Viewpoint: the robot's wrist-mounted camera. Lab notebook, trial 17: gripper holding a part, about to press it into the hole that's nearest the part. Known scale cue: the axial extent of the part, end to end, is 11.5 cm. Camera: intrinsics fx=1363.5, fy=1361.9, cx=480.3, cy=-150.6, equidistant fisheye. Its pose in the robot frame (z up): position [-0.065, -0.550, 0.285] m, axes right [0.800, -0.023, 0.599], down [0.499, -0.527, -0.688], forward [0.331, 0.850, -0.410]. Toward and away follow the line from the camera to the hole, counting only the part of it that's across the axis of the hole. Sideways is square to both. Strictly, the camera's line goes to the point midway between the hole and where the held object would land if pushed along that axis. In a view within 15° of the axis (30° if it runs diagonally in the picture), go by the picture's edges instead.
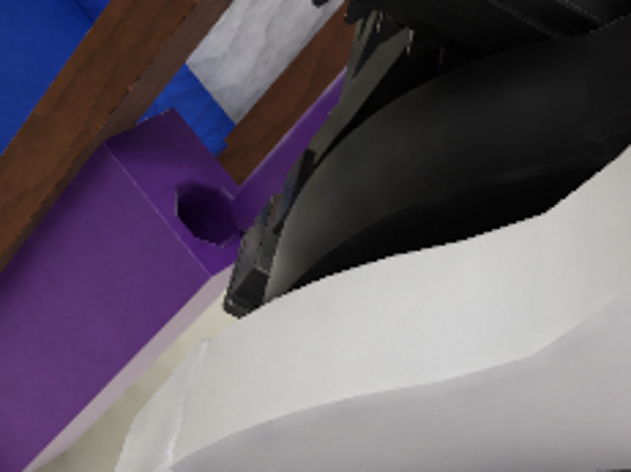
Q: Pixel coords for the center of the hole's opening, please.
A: (210,211)

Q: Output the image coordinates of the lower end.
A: (250,216)

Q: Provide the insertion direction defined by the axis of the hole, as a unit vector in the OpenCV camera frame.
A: [-0.60, 0.69, 0.41]

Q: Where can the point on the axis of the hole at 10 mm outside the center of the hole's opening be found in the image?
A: (239,178)

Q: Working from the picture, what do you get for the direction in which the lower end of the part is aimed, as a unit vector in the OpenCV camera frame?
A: [-0.51, 0.61, 0.60]

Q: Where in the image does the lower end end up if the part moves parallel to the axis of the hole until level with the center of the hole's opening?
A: (242,225)

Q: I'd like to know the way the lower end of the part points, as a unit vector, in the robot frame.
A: [0.10, 0.20, -0.97]

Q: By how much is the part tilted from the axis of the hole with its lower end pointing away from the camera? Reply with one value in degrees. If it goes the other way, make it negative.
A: +13

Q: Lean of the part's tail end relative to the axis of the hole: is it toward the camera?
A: yes

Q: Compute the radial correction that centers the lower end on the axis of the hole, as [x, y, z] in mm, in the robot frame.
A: [-6.4, -0.2, 0.0]

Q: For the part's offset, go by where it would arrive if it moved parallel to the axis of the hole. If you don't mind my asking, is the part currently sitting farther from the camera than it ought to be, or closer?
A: farther

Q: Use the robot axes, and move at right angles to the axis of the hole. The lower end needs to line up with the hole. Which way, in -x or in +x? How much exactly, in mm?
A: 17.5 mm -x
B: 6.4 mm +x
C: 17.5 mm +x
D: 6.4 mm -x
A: D
